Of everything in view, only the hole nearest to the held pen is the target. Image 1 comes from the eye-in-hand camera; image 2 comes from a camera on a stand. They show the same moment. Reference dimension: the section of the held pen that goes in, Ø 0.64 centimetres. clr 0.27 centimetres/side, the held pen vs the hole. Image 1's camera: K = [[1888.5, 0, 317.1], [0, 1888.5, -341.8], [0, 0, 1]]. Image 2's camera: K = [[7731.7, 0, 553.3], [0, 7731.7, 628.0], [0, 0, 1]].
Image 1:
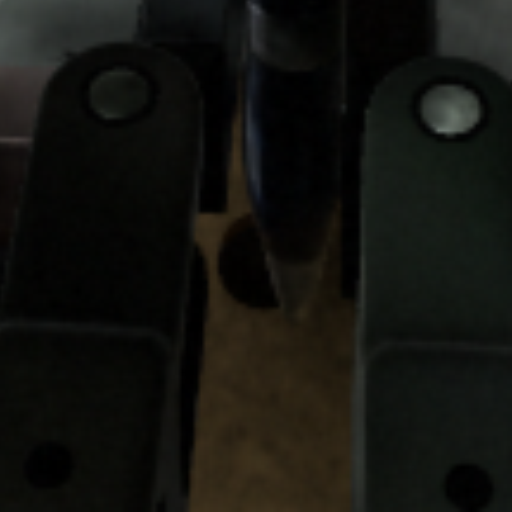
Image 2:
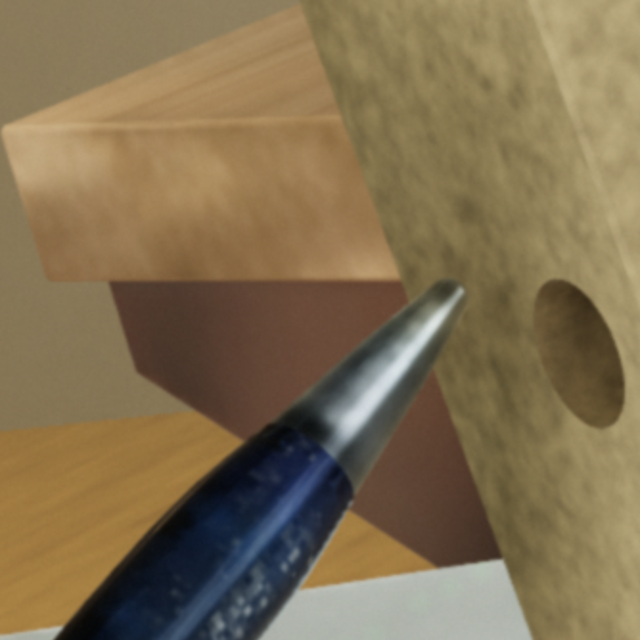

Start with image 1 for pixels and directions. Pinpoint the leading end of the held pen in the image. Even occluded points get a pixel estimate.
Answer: (296, 317)
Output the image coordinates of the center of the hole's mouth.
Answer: (264, 259)
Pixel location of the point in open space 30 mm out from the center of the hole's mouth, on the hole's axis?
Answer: (276, 215)
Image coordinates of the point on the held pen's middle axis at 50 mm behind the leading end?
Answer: (294, 39)
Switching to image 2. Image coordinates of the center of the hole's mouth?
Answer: (578, 353)
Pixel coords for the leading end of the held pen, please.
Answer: (457, 287)
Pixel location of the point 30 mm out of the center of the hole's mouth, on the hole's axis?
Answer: (241, 489)
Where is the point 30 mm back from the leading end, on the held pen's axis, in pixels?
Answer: (215, 571)
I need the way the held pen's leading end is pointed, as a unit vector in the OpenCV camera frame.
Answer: [0.58, -0.71, 0.40]
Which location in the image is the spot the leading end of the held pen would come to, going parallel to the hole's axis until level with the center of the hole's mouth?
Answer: (524, 261)
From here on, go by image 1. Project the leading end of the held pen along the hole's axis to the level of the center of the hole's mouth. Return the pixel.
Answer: (293, 324)
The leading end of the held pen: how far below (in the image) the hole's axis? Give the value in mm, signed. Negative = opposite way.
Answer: 7.5
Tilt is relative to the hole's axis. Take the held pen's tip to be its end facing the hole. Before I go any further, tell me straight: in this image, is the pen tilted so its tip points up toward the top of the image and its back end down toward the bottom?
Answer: No
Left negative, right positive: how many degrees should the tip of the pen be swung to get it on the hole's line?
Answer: -3°
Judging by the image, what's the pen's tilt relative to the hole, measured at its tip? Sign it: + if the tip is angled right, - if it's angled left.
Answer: 3°
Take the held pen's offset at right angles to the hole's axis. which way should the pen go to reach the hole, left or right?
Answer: left
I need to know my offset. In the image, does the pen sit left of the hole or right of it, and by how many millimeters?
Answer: Right of it, 3.6 mm
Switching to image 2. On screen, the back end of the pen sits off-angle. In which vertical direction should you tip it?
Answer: Up
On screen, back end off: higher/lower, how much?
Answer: Lower, 25°
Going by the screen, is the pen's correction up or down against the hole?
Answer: The correction is down on the screen.
